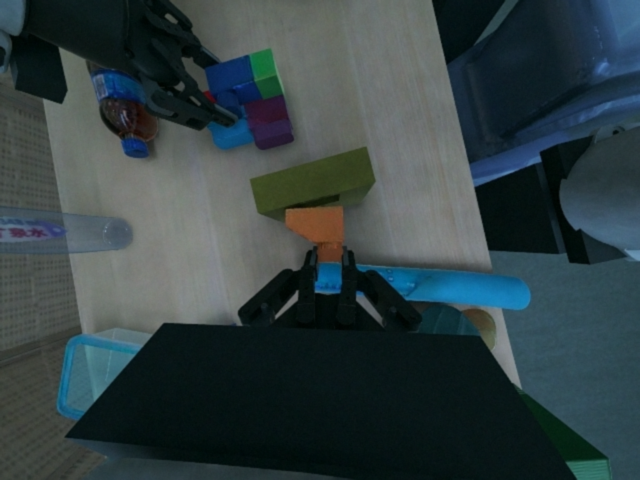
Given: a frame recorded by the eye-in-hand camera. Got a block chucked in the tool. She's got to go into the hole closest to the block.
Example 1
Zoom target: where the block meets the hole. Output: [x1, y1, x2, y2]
[250, 160, 360, 270]
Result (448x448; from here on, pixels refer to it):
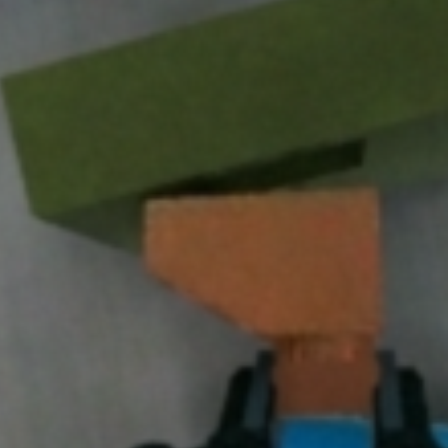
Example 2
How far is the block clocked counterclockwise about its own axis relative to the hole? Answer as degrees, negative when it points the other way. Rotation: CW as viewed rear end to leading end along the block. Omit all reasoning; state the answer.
0
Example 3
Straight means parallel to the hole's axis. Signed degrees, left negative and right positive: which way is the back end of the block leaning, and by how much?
-12°
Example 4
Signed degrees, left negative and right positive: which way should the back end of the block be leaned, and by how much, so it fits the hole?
+12°
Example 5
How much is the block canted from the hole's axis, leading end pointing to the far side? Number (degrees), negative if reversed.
7
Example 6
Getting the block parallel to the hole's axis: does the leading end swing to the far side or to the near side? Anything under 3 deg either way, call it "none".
Near side
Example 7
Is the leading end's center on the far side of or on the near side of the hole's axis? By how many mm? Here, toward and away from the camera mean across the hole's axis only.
Unclear from this view: somewhere between 17.0 mm to the near side and 5.0 mm to the far side. I'd look again from closer, or from another side.
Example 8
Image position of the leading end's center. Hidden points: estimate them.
(265, 210)
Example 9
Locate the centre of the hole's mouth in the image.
(256, 181)
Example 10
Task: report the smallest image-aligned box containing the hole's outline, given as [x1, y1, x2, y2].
[134, 137, 366, 218]
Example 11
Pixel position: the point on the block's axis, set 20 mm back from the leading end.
(267, 280)
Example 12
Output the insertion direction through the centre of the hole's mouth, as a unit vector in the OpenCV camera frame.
[-0.24, -0.97, 0.03]
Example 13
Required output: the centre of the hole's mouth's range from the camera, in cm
23.2 cm
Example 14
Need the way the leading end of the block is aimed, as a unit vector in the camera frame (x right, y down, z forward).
[-0.03, -0.99, 0.15]
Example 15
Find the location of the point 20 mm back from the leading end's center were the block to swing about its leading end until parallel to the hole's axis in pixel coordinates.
(282, 279)
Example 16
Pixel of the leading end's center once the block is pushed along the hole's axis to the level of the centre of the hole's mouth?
(256, 172)
